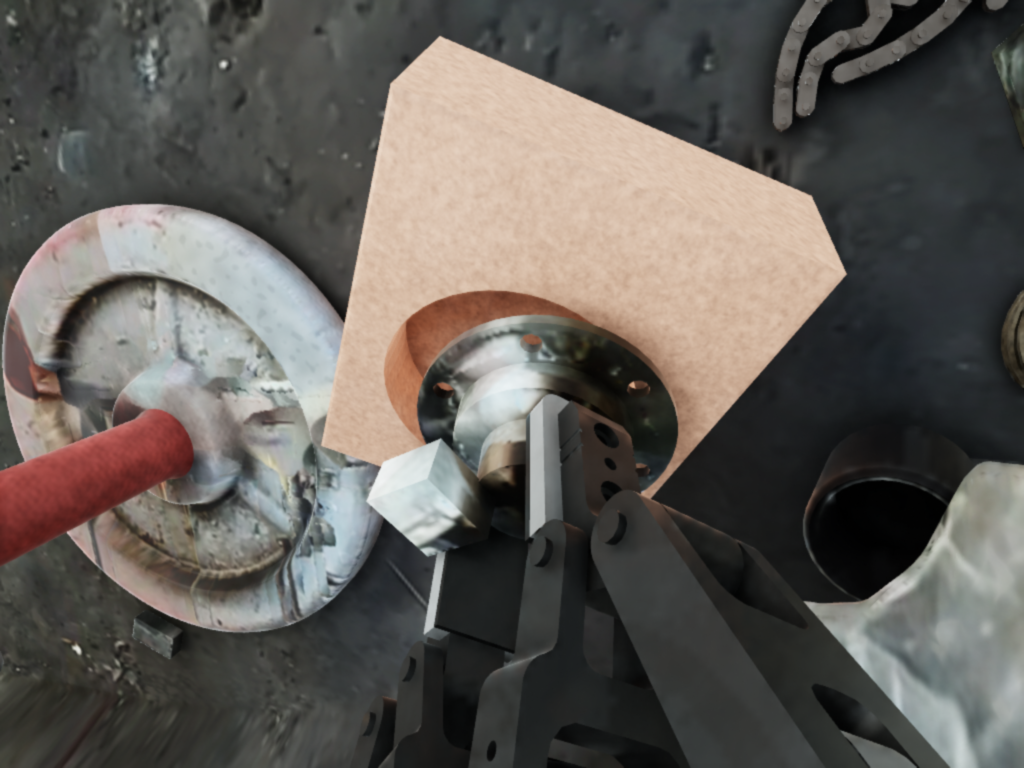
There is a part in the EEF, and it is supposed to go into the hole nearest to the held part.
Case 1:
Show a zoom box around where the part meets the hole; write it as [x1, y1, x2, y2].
[430, 220, 970, 760]
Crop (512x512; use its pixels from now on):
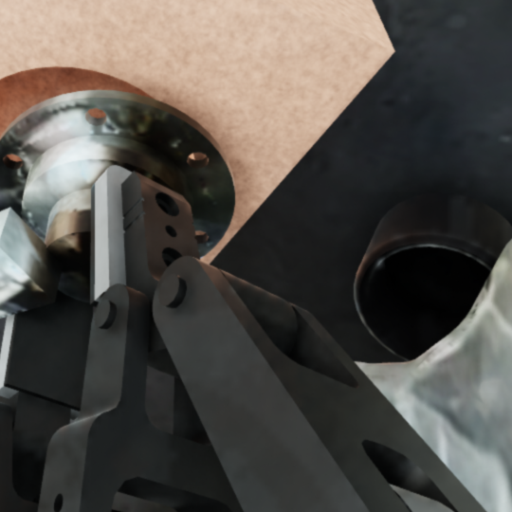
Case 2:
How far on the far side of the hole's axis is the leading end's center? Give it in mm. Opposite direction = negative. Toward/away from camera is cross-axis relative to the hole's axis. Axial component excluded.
-4.6
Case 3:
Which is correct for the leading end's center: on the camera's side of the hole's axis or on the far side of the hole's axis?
camera's side
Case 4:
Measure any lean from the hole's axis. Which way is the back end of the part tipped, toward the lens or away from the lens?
Toward the lens
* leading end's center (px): [109, 190]
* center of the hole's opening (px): [73, 169]
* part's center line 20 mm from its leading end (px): [101, 241]
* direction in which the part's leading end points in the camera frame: [0.15, -0.63, 0.76]
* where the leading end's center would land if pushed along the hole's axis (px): [113, 166]
